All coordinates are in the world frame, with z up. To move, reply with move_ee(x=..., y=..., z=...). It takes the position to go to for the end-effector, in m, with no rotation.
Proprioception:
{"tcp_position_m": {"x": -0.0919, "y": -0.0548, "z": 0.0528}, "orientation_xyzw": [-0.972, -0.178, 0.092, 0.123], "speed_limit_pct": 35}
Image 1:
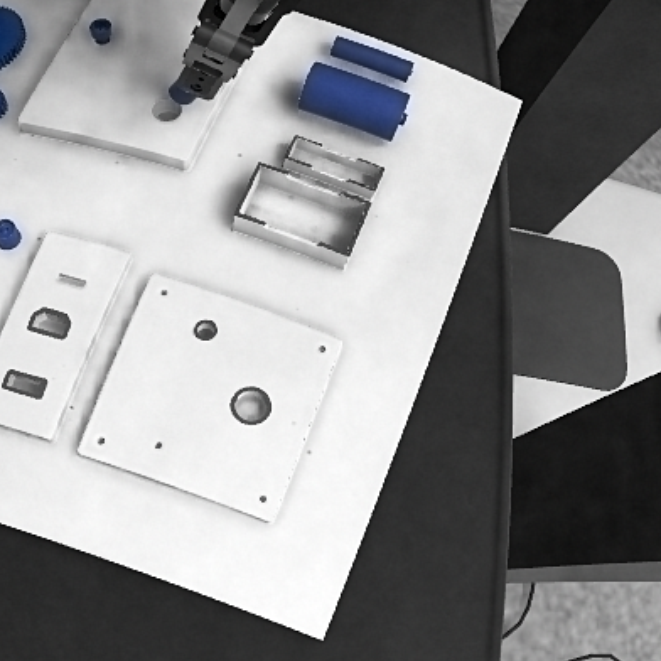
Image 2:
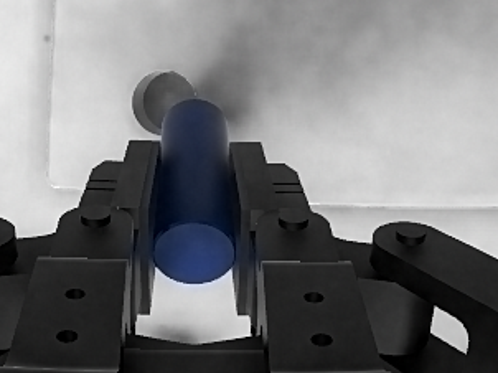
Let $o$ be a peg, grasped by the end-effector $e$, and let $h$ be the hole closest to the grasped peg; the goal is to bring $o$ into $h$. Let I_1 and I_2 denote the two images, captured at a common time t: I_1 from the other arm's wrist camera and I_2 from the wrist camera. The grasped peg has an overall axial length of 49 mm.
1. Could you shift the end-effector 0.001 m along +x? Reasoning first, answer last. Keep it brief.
Now at {"x": -0.0919, "y": -0.0548, "z": 0.0528}
Move by {"x": 0.0010, "y": 0.0000, "z": 0.0000}
x: -0.0919 + 0.0010 = -0.0909
y: -0.0548 + 0.0000 = -0.0548
z: 0.0528 + 0.0000 = 0.0528
So: move_ee(x=-0.0909, y=-0.0548, z=0.0528)
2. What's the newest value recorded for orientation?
[-0.972, -0.178, 0.092, 0.123]
